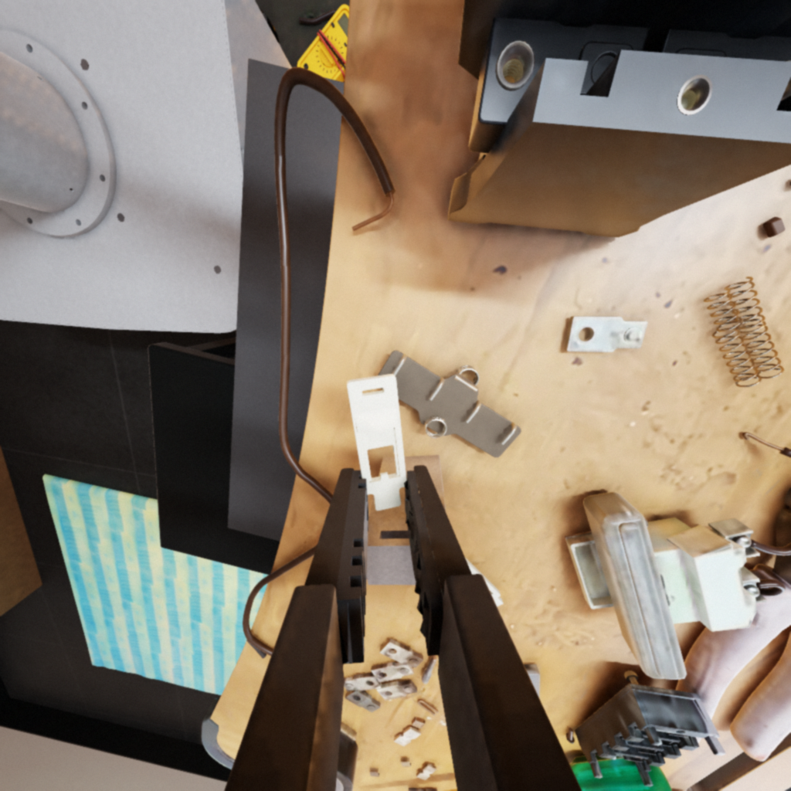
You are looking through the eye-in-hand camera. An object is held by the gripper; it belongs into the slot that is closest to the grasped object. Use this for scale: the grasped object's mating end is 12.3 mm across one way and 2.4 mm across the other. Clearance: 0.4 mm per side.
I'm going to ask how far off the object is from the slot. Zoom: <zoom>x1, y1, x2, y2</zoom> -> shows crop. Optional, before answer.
<zoom>290, 390, 540, 640</zoom>
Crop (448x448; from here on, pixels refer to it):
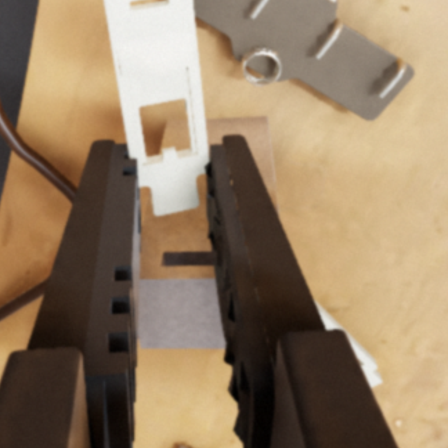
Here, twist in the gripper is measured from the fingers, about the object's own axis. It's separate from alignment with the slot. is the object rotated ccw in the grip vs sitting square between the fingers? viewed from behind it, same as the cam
yes
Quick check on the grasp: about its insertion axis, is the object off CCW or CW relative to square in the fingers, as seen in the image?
CCW
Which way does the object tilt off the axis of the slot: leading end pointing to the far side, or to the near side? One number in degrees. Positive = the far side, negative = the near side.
0.8
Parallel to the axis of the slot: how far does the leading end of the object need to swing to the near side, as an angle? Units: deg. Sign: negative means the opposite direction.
0.8
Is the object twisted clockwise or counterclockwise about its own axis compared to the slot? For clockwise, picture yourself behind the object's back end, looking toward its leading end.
Counterclockwise
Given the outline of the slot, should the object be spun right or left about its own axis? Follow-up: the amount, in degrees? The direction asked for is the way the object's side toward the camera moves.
16.0 degrees left
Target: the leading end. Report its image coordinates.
[176, 207]
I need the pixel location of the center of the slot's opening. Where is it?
[199, 258]
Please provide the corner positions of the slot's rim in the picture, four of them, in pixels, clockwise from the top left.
[163, 252], [237, 250], [237, 265], [160, 266]
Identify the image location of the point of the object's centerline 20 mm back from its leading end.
[161, 100]
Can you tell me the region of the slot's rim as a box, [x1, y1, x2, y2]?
[160, 250, 237, 266]
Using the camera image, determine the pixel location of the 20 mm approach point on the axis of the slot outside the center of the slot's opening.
[186, 159]
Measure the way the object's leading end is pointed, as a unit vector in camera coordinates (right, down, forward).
[0.10, 0.94, 0.32]
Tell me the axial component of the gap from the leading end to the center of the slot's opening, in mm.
11.3
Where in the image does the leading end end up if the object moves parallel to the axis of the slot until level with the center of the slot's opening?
[183, 261]
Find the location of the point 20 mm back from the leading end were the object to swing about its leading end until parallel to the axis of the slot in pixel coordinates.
[161, 99]
